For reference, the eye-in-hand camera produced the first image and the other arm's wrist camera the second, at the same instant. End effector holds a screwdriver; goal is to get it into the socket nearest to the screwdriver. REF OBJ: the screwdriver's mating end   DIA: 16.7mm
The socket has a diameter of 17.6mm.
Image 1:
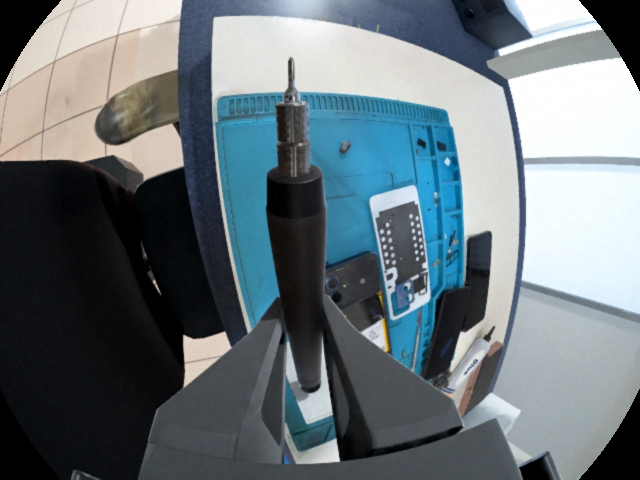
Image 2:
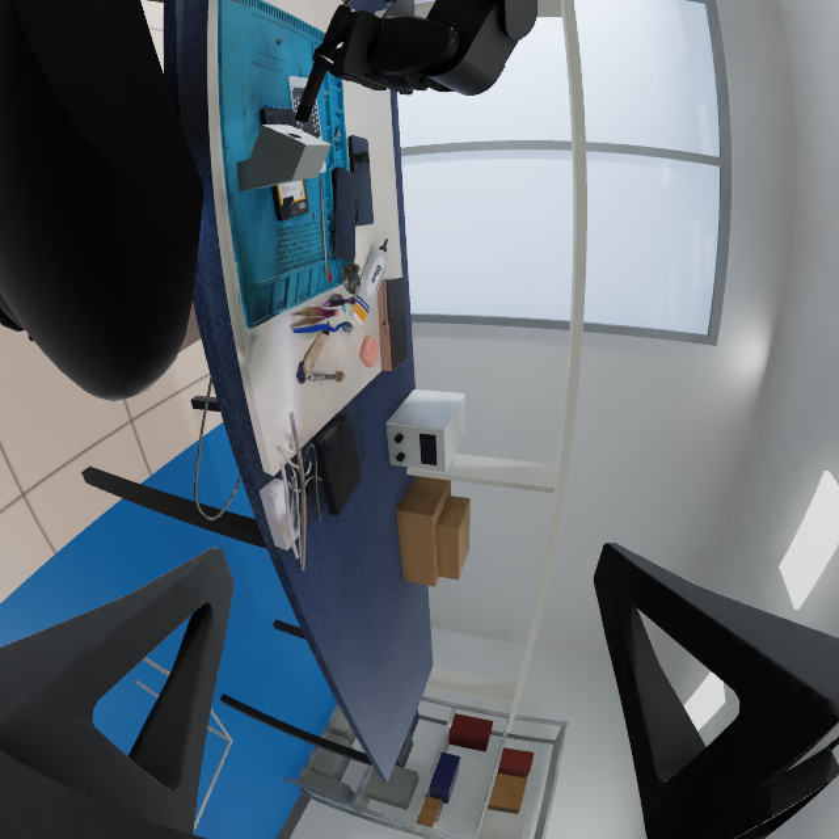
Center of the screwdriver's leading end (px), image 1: (309, 377)
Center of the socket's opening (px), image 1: (309, 382)
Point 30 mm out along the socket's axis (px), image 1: (308, 373)
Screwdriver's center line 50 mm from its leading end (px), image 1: (306, 347)
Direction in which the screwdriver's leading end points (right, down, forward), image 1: [-0.01, 0.79, 0.61]
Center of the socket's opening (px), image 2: (294, 135)
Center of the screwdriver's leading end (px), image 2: (301, 121)
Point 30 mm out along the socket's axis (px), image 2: (304, 112)
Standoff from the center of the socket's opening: 19 mm
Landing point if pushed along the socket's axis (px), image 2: (295, 135)
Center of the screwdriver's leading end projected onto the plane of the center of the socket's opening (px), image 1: (309, 383)
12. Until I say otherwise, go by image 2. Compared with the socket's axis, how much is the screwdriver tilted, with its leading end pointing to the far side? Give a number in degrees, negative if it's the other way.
-5
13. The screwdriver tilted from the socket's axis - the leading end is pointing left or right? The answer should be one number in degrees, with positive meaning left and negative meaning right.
-4
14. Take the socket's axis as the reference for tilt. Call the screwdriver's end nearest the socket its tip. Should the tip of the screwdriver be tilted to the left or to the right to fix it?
The tip should be tilted to the left.
